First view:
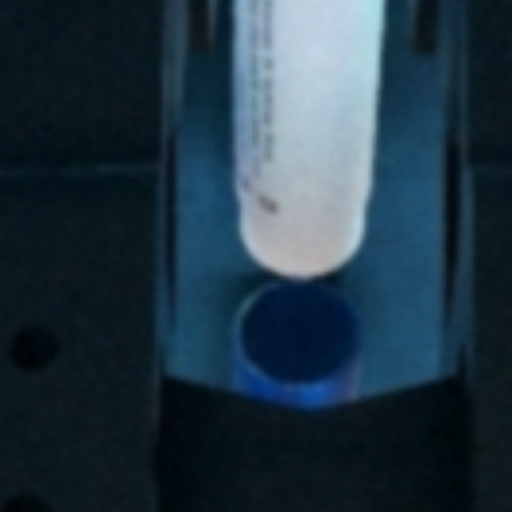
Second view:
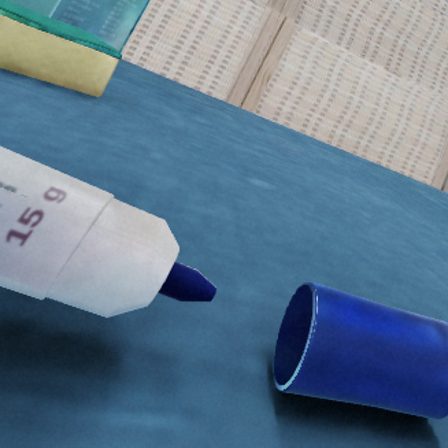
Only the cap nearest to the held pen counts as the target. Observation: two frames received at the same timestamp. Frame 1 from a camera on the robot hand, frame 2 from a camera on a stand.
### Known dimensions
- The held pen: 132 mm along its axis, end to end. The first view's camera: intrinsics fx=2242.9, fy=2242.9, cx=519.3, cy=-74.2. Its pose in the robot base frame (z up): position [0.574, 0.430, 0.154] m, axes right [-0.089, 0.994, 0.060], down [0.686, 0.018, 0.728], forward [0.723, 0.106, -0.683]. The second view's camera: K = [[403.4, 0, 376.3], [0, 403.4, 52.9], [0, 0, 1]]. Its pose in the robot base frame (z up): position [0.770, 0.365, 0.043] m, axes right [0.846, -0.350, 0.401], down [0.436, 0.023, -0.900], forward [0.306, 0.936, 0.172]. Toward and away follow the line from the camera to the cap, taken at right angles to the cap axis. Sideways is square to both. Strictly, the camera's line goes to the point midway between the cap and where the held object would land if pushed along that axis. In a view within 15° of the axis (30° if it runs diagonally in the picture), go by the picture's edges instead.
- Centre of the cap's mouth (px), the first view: (298, 331)
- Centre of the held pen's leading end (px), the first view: (300, 276)
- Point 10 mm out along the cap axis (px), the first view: (299, 282)
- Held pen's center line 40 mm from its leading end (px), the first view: (306, 77)
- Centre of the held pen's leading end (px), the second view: (213, 294)
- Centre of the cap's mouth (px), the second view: (293, 331)
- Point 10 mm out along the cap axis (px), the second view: (235, 317)
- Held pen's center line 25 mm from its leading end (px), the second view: (44, 229)
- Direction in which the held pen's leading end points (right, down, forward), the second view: [0.80, 0.53, 0.29]
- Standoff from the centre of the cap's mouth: 14.7 mm
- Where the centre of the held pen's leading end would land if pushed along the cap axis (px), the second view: (299, 316)
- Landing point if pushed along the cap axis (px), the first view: (298, 348)
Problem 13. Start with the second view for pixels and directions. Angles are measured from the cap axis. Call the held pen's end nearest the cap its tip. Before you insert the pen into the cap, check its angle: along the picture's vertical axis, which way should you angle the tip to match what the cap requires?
Up
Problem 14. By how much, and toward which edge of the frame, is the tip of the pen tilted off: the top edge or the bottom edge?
5° toward the bottom edge
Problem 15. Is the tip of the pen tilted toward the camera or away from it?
away
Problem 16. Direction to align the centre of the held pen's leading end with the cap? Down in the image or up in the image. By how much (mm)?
Down, 2.1 mm
